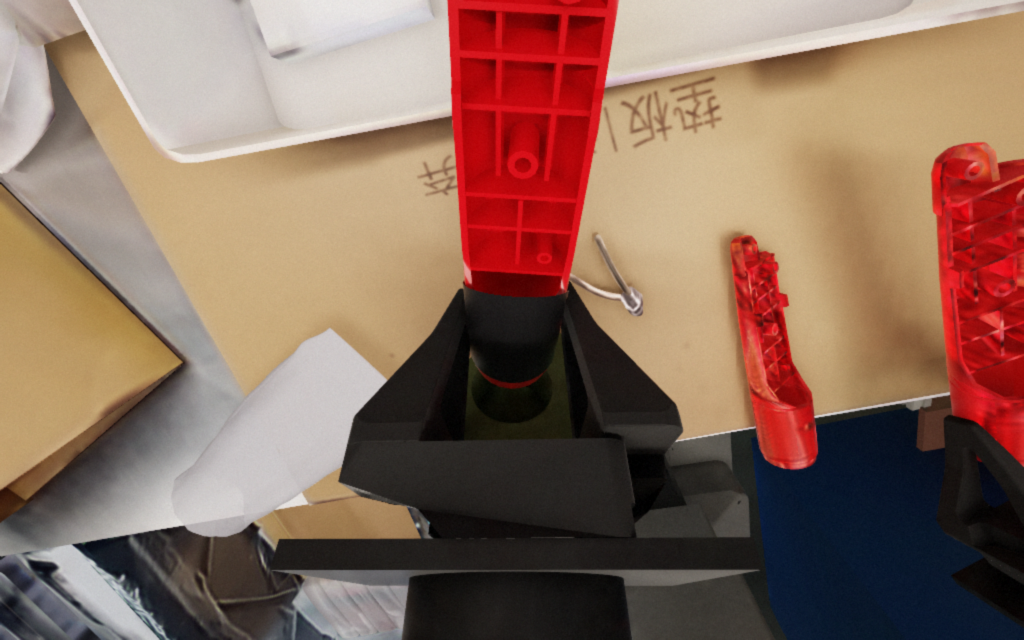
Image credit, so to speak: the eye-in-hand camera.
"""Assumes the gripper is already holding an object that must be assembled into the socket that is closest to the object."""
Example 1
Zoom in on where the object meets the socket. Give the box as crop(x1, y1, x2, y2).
crop(240, 0, 810, 570)
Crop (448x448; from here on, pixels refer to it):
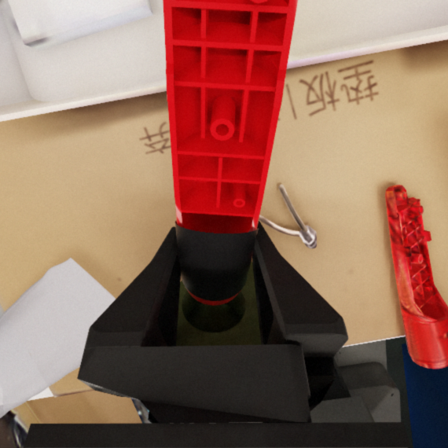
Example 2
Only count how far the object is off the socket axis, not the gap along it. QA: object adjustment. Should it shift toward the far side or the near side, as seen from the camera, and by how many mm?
Near side, 6 mm
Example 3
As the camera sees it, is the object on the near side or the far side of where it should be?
the far side
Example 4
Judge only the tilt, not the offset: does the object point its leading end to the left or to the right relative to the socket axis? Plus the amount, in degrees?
Left, 1°
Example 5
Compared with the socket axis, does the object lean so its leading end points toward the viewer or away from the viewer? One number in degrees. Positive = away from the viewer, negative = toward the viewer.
7
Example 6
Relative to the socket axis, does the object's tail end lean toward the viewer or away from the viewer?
Toward
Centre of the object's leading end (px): (213, 279)
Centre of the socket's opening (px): (213, 303)
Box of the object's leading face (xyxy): [185, 256, 241, 305]
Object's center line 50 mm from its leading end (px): (216, 225)
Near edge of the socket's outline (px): (213, 332)
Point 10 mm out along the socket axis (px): (213, 294)
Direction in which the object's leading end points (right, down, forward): [-0.03, 0.59, 0.80]
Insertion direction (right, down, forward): [-0.01, 0.68, 0.73]
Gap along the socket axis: 17 mm
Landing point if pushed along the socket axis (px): (213, 295)
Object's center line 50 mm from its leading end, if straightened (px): (214, 217)
